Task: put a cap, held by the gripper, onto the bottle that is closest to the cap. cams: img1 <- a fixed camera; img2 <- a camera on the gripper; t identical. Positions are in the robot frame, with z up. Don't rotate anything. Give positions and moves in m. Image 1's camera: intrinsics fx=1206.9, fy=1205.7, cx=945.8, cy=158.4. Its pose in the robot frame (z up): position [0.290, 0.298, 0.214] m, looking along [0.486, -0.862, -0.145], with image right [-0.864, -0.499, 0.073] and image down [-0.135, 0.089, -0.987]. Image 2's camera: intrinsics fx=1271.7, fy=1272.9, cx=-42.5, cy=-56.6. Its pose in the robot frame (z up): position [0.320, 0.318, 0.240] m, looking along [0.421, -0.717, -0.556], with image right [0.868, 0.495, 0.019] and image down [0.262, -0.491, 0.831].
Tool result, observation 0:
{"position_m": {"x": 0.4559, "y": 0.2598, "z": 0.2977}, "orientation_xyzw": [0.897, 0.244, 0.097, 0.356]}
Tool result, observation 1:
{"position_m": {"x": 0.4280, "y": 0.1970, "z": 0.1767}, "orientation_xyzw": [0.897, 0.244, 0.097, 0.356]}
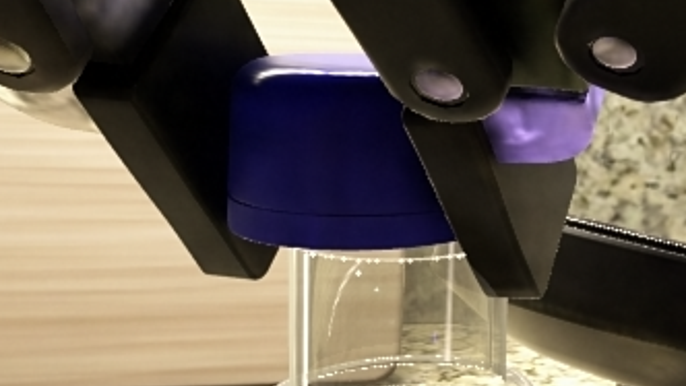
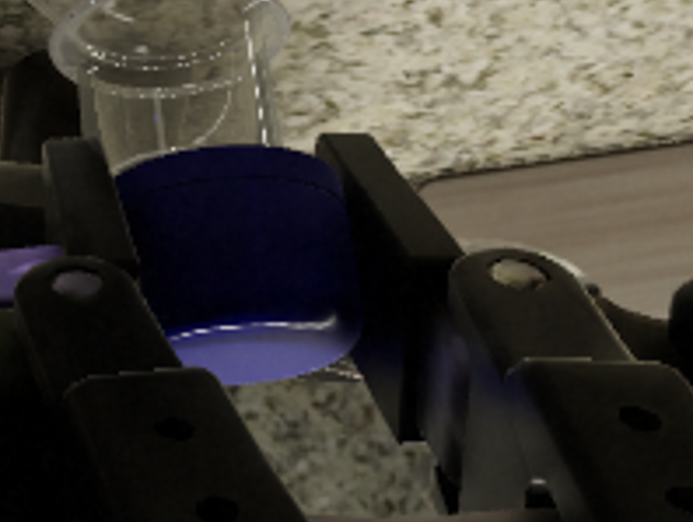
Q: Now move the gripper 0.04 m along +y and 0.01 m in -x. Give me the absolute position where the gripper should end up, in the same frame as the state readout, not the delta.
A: {"x": 0.4180, "y": 0.2370, "z": 0.1767}

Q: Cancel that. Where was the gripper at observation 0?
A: {"x": 0.4559, "y": 0.2598, "z": 0.2977}

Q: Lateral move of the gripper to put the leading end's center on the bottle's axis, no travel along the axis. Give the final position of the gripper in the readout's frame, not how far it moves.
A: {"x": 0.4264, "y": 0.1935, "z": 0.1767}

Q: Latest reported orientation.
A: [0.897, 0.244, 0.097, 0.356]
